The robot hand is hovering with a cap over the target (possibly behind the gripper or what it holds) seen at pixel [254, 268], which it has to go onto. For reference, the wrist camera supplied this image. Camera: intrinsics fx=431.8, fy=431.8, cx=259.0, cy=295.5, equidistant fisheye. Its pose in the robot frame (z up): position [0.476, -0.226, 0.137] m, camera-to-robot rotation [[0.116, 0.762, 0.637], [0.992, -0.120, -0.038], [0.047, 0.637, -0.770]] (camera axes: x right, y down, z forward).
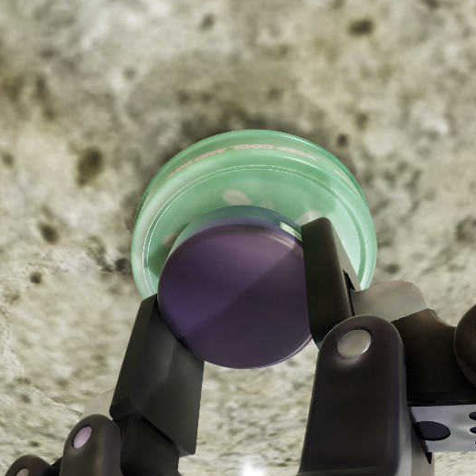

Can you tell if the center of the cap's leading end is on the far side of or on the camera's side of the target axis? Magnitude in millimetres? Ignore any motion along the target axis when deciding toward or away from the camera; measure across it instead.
camera's side, 2.7 mm

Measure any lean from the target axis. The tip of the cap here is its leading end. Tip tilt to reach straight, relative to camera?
8° toward the camera.

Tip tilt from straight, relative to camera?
8° away from the camera.

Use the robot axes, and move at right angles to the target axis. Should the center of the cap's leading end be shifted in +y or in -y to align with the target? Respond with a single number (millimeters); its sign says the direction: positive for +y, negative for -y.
2.6

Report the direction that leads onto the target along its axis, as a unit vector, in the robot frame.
[0.00, 0.00, -1.00]

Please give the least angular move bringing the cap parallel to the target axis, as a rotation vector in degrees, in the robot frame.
[-4, 8, 0]

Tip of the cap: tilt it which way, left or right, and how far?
4° to the left

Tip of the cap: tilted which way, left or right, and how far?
4° to the right

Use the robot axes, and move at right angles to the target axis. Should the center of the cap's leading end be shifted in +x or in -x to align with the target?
+x

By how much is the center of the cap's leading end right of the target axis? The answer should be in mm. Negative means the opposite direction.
-2.8

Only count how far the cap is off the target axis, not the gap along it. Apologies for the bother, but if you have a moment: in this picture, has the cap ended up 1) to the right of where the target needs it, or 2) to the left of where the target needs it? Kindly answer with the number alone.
2

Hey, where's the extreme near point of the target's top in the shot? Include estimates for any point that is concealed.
[250, 149]

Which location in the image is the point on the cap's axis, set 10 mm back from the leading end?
[241, 298]

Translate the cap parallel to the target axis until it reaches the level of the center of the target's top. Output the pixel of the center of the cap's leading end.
[244, 261]

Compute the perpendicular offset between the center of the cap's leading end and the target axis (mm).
3.9 mm
